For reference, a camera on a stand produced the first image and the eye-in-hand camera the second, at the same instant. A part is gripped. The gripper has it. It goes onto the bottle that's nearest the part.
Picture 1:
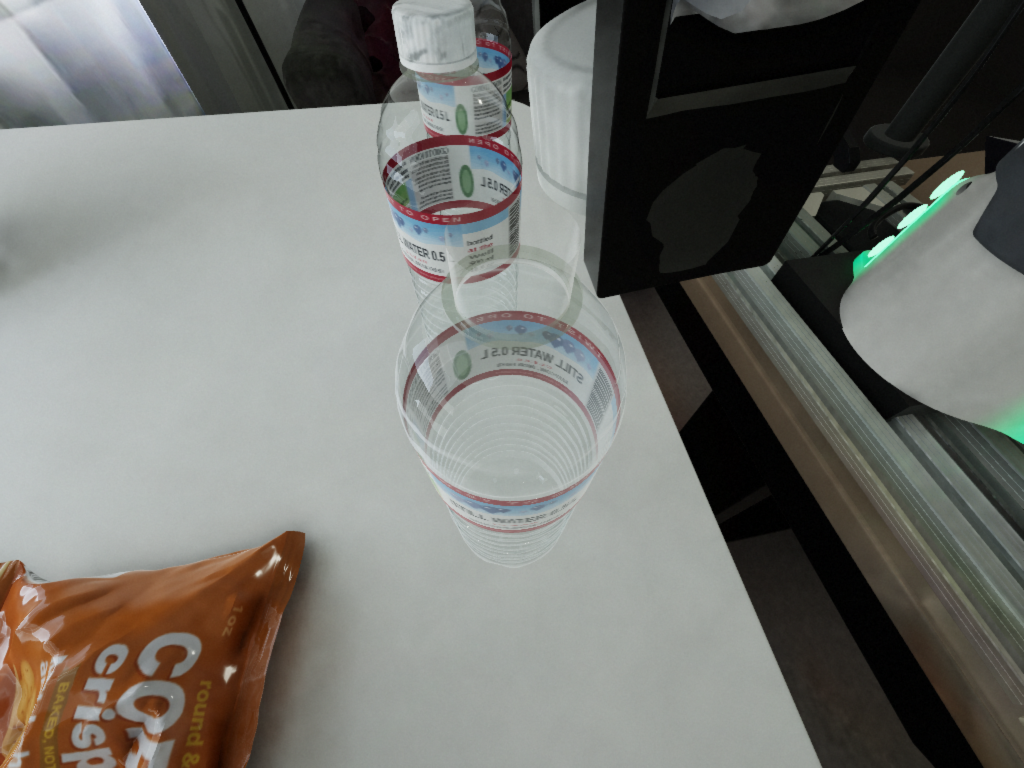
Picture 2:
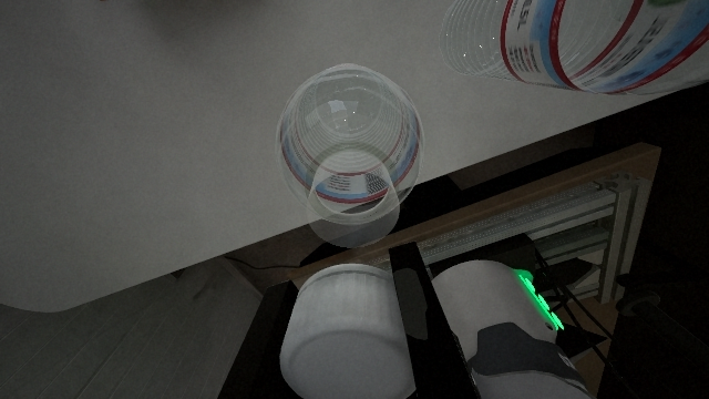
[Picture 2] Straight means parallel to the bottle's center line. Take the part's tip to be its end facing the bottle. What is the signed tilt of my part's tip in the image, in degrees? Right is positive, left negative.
3°
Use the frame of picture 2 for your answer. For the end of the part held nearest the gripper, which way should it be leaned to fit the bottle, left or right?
right
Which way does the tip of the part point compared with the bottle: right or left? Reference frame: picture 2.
Right
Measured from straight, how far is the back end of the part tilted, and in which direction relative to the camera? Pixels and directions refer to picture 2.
10°, toward the camera
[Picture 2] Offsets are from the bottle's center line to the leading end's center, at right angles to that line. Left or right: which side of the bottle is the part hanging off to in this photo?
left
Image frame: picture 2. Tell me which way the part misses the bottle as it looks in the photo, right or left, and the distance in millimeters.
Left, 1.0 millimeters
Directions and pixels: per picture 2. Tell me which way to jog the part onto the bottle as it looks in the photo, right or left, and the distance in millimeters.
Right, 1.0 millimeters
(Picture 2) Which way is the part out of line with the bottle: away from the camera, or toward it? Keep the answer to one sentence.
It is out of line away from the camera.
